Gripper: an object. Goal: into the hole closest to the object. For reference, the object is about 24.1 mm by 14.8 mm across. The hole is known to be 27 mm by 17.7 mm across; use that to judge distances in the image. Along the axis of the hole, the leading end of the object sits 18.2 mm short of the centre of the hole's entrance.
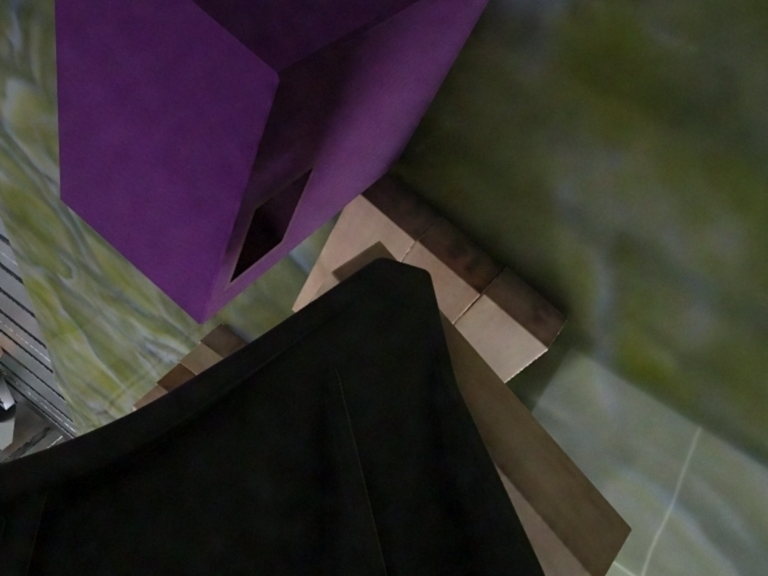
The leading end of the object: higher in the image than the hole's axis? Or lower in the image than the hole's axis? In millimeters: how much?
0.2 mm lower

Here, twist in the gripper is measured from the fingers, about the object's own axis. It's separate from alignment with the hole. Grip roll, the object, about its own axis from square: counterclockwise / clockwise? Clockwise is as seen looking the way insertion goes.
Counterclockwise

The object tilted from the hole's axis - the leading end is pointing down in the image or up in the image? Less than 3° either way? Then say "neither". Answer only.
Up

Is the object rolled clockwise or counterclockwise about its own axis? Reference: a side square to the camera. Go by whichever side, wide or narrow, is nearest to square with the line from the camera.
Clockwise

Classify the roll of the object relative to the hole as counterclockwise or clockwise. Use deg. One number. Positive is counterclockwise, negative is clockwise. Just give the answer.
-1

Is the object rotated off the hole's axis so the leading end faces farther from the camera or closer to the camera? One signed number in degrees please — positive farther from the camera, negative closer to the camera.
1

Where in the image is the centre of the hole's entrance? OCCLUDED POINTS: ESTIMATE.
(270, 227)

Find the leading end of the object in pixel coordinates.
(333, 284)

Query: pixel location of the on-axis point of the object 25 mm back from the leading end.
(411, 375)

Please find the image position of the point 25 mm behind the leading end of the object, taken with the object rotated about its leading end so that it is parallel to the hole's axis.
(424, 362)
